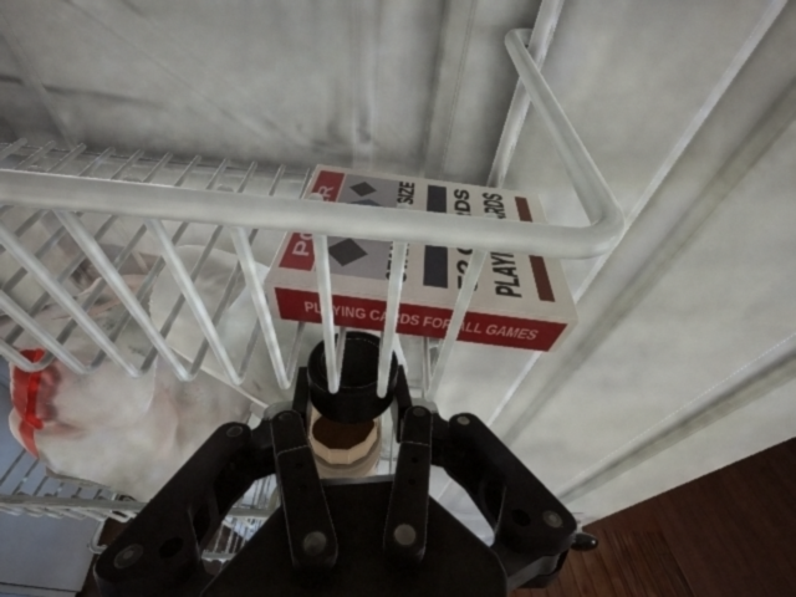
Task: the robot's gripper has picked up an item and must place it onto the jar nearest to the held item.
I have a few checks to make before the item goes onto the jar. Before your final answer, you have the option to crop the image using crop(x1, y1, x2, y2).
crop(270, 290, 470, 490)
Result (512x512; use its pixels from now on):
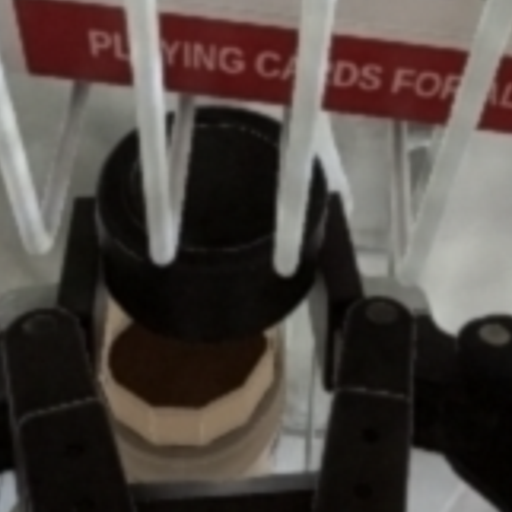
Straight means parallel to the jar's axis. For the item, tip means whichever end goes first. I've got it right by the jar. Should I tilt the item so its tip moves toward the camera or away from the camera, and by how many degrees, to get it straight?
Tip away from the camera, 11°
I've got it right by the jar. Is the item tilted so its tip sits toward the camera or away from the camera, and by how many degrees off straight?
Tip toward the camera, 11°
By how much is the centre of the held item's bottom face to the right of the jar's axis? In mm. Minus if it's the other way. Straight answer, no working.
5.4
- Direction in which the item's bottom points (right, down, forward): [-0.09, 0.80, 0.59]
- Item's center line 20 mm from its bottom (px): (213, 180)
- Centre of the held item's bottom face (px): (211, 249)
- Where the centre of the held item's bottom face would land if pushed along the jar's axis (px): (211, 278)
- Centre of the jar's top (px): (186, 323)
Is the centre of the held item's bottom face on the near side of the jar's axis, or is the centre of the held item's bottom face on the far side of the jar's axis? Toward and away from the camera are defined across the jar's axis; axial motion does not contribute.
Far side
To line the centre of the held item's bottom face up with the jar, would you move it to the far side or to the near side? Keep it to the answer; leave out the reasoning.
Near side
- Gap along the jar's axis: 12.2 mm
